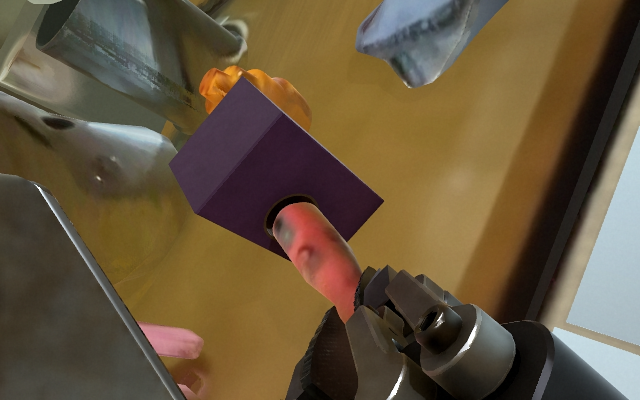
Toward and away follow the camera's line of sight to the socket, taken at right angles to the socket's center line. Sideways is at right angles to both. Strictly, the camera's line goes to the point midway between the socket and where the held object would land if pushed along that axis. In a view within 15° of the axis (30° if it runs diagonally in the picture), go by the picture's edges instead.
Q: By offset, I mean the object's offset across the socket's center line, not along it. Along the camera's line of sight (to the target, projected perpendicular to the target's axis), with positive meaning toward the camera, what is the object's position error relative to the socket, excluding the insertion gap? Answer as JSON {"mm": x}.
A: {"mm": 3.7}

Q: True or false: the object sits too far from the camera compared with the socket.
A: False
